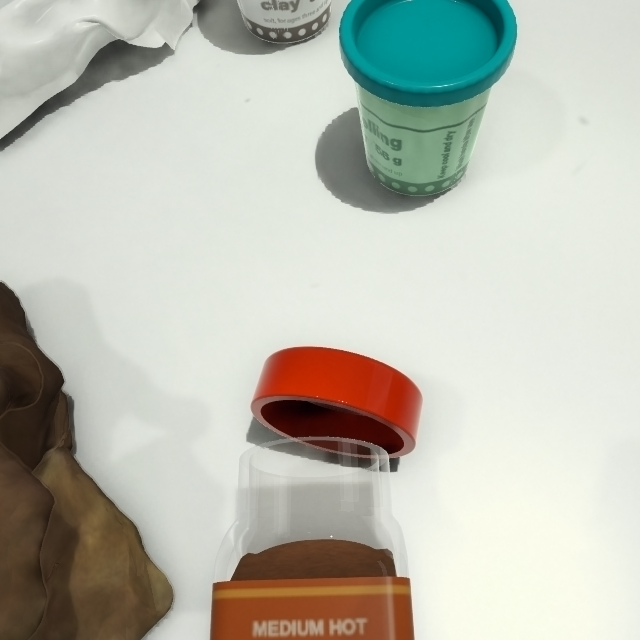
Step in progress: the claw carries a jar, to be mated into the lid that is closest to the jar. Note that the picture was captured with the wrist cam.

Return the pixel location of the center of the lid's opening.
(331, 428)
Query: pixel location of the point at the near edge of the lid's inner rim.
(337, 406)
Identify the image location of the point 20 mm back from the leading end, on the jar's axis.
(315, 540)
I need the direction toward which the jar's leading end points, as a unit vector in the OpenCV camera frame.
[-0.02, -0.89, 0.46]
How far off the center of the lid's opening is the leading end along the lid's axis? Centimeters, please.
0.89 cm
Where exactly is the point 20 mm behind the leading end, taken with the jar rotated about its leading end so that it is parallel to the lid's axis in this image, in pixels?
(293, 538)
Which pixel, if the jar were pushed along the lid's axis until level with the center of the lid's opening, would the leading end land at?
(322, 426)
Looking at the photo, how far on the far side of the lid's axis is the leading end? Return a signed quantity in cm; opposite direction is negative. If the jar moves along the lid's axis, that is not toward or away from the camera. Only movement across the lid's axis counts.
-0.01
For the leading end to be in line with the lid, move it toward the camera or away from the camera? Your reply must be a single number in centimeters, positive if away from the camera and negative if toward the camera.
0.01
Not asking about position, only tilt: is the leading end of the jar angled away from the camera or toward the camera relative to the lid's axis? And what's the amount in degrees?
3° away
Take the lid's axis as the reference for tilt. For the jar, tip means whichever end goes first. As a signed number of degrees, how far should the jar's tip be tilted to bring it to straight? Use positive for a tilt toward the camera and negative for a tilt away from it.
+3°
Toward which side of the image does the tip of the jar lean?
Left
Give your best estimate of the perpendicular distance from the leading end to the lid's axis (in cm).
0.25
